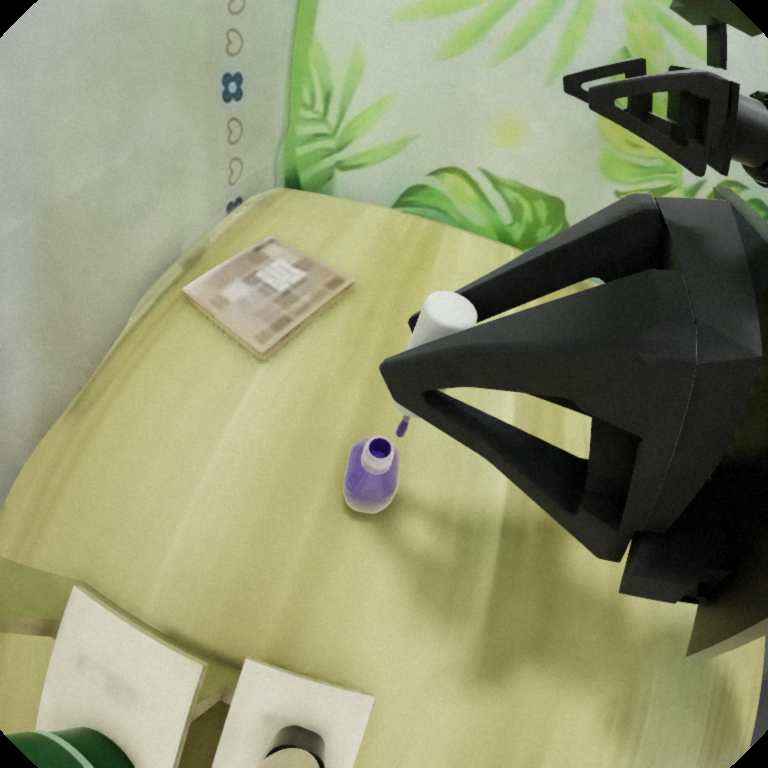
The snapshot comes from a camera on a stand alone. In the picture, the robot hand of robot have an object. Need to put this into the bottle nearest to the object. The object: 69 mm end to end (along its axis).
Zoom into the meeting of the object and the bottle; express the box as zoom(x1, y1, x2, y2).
zoom(350, 380, 450, 480)
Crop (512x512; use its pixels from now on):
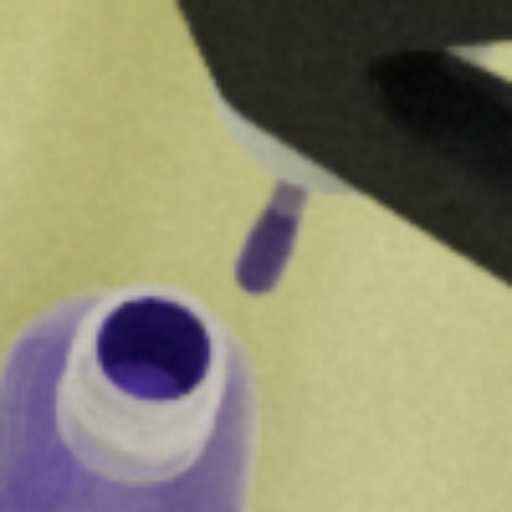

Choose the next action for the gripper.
Move the object 5.7 mm left and 5.6 mm toward the camera. Then slide it straight in.

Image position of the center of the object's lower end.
(255,279)

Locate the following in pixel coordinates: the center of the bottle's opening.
(153,347)

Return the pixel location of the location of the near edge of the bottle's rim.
(136,396)

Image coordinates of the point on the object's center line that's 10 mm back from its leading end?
(281,217)

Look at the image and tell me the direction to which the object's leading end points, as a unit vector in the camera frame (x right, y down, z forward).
[-0.16, 0.58, 0.80]

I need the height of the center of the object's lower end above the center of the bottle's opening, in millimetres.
6.0

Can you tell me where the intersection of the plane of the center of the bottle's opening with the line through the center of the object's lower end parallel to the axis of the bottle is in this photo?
(241,312)

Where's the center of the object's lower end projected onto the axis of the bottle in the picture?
(164,315)
